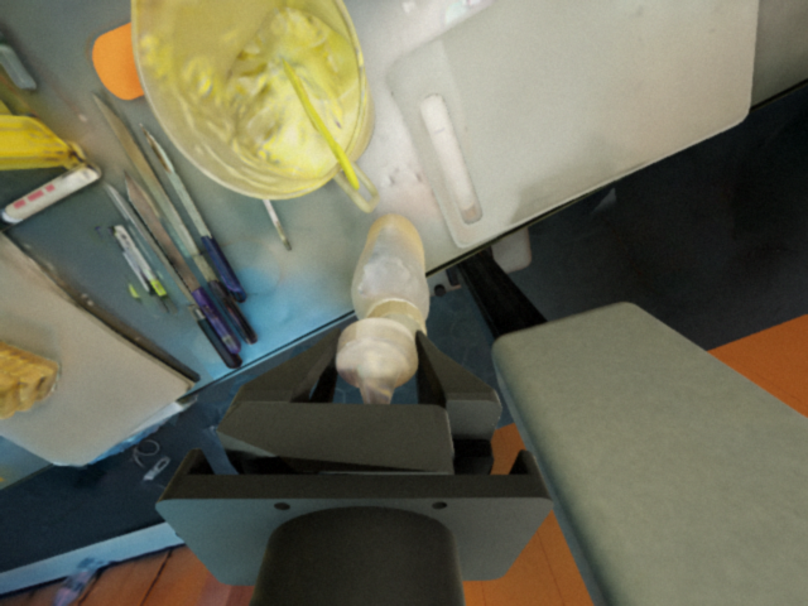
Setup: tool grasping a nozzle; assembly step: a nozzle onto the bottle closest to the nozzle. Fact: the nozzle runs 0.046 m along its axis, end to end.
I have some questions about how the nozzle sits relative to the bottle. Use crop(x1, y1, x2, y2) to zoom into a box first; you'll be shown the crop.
crop(300, 260, 460, 420)
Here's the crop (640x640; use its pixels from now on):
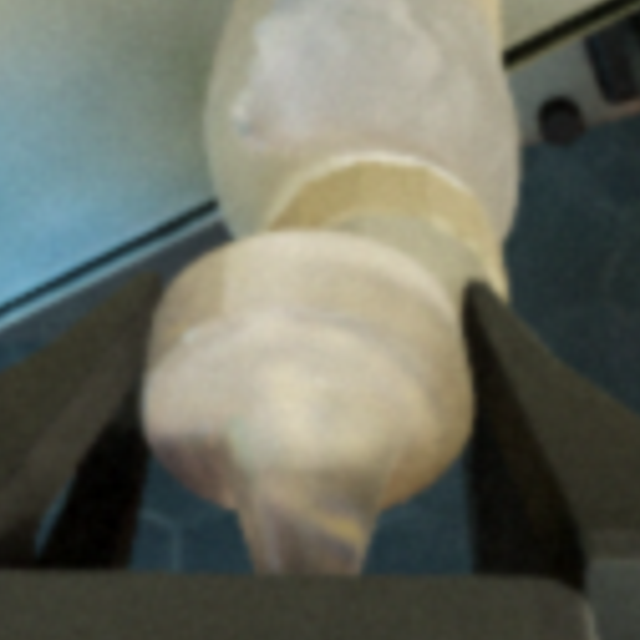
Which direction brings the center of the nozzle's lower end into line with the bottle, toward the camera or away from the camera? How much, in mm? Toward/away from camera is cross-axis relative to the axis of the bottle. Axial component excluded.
Away, 4 mm
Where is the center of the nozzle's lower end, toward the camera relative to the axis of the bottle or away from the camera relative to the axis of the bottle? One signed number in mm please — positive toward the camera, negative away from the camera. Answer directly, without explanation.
+4
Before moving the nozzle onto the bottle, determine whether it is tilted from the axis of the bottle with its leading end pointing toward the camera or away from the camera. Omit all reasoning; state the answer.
Toward
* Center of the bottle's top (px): (381, 315)
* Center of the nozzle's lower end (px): (308, 336)
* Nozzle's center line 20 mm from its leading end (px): (299, 446)
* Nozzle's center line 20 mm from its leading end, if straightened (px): (299, 427)
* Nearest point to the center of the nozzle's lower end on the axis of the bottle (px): (381, 358)
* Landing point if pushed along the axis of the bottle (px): (312, 293)
